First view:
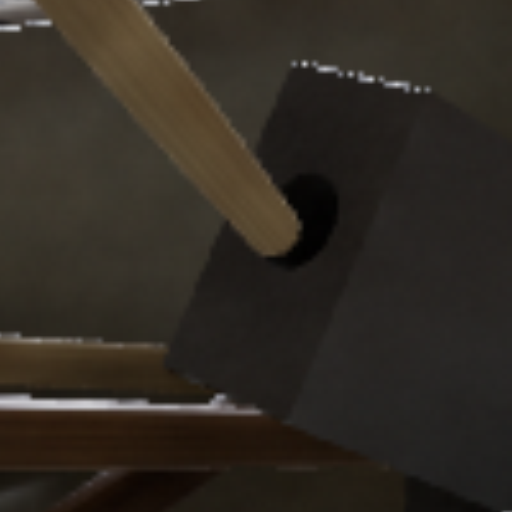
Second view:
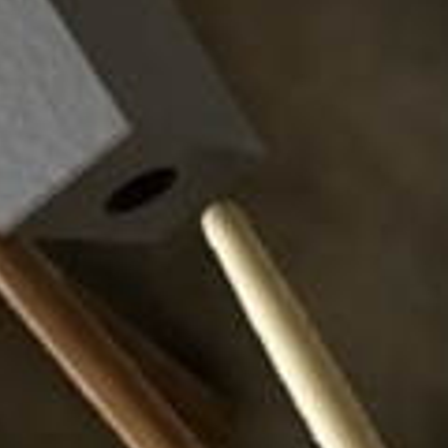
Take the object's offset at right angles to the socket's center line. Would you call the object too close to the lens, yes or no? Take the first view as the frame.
Yes

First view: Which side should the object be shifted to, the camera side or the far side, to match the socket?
The far side, 5 mm.

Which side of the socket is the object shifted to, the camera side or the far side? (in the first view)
The camera side, 5 mm.

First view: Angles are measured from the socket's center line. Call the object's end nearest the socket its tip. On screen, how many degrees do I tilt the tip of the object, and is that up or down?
17°, up

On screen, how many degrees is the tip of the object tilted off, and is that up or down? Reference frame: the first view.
17°, down

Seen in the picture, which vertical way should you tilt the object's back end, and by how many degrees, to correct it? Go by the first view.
Down, 17°

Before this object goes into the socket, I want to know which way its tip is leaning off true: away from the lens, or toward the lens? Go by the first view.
Away from the lens

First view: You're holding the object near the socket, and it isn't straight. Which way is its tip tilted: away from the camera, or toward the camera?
away

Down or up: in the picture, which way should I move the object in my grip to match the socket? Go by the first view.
up
